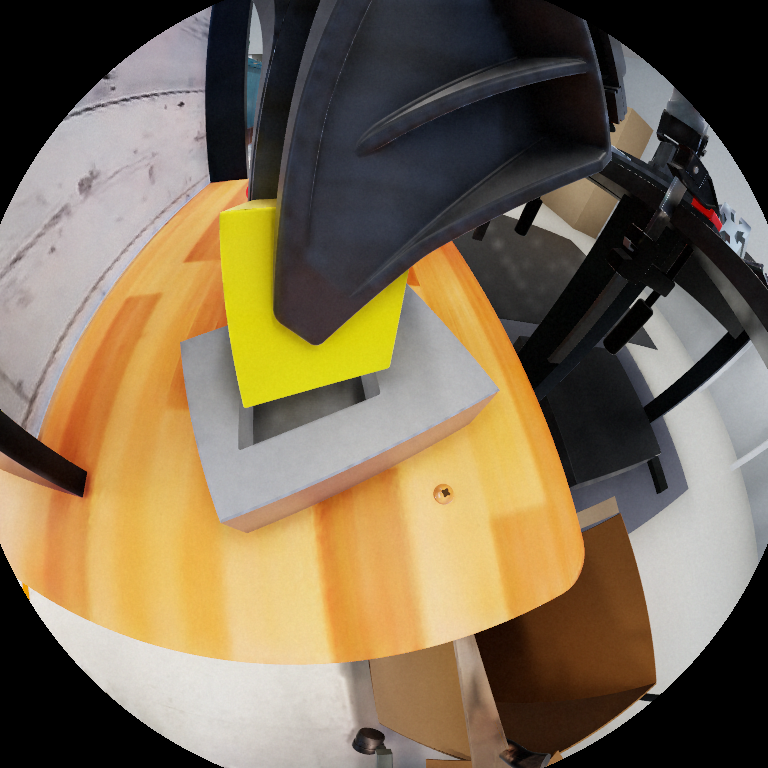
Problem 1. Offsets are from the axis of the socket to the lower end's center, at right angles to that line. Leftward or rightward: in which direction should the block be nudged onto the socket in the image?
Leftward
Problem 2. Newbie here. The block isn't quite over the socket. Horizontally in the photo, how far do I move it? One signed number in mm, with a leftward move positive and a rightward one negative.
+3 mm
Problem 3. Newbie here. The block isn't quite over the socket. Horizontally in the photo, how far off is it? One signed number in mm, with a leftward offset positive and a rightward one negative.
-3 mm
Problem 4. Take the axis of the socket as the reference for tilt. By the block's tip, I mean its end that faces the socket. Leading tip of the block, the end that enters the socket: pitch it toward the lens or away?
Away
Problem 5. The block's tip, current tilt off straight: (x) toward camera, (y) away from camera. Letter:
x
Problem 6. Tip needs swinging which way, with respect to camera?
Away from the camera.
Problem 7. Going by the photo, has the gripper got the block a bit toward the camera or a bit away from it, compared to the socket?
A bit away from the camera, 1 mm.
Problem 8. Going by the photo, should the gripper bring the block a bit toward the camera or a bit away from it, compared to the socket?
A bit toward the camera, 1 mm.
